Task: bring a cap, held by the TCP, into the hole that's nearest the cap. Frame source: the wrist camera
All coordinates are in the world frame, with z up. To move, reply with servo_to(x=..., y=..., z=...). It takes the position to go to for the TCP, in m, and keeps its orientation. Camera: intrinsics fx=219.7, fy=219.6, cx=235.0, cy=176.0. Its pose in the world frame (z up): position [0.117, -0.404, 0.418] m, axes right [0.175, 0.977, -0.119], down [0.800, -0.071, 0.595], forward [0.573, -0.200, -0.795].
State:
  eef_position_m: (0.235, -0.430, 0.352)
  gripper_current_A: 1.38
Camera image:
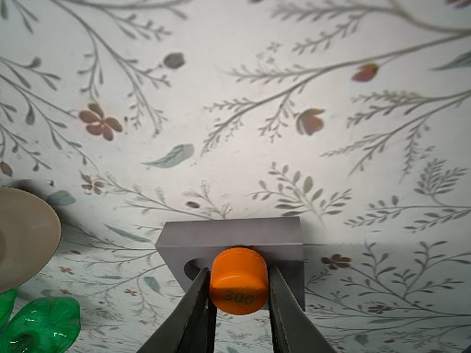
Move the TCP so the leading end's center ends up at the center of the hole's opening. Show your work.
Now at (0.235, -0.430, 0.352)
Move by (0.017, -0.022, -0.006)
x: 0.235 + 0.017 = 0.252
y: -0.430 - 0.022 = -0.452
z: 0.352 - 0.006 = 0.346
Final answer: servo_to(x=0.252, y=-0.452, z=0.346)
